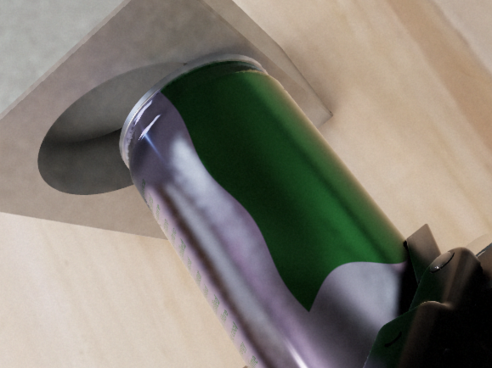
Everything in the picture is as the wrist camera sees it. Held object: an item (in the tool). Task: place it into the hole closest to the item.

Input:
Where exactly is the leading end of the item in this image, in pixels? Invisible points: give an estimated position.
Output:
x=197, y=118
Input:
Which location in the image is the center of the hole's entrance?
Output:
x=135, y=133
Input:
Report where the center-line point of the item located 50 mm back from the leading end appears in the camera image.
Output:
x=286, y=243
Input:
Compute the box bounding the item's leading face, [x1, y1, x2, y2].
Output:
[119, 53, 268, 175]
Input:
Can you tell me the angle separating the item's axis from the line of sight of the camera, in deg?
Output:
56°
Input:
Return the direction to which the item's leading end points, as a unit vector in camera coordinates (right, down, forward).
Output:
[-0.56, -0.72, 0.40]
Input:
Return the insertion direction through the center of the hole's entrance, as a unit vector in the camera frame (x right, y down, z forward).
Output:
[-0.56, -0.76, 0.33]
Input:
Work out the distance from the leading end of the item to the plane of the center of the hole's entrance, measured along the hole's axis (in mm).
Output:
2.5 mm
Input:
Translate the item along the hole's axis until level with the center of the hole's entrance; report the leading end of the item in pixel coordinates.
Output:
x=193, y=112
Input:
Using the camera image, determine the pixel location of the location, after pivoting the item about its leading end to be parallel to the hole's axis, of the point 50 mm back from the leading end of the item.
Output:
x=286, y=249
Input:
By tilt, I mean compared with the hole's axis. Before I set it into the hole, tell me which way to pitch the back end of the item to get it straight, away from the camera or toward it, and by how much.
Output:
Away from the camera by 4°
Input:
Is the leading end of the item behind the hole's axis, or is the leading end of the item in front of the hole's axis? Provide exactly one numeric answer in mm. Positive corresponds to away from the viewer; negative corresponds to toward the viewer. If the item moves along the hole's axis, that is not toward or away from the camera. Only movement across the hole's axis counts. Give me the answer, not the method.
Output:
7.0
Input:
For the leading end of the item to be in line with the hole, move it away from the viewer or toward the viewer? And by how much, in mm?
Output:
toward, 7.0 mm
